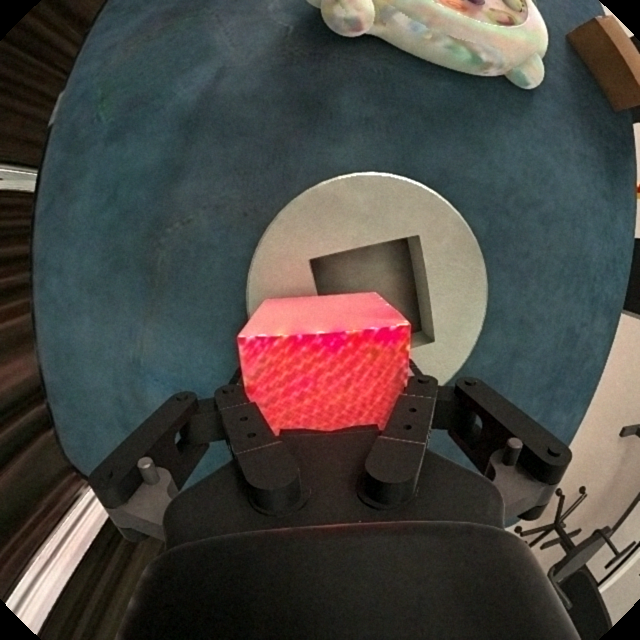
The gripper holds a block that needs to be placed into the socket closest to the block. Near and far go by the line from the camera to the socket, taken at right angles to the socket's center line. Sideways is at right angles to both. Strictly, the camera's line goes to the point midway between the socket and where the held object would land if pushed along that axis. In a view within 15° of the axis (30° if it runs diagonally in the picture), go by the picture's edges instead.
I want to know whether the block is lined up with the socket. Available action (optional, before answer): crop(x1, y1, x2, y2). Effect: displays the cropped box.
crop(130, 190, 490, 550)
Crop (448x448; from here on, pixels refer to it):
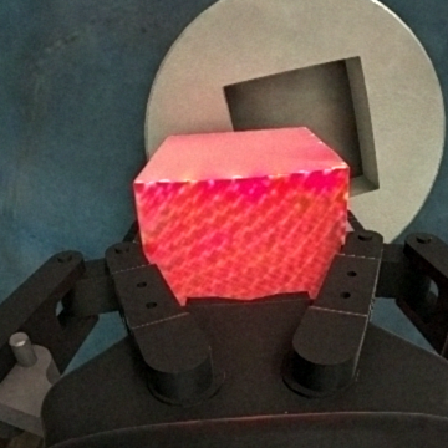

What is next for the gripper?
Roll the block 10° counterclockwise, as seen from its rear end. Shift the block 42 mm right and 14 mm toward the camera. Then push it straight in.
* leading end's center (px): (240, 198)
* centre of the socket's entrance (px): (306, 140)
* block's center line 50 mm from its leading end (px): (242, 244)
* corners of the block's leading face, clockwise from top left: (166, 136), (305, 127), (306, 252), (182, 260)
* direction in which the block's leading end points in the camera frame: [-0.01, -0.26, 0.97]
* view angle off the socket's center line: 16°
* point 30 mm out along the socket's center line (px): (321, 154)
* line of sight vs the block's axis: 21°
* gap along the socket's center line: 1 mm
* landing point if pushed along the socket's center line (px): (240, 197)
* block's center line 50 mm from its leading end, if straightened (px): (243, 243)
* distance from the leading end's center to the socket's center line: 44 mm
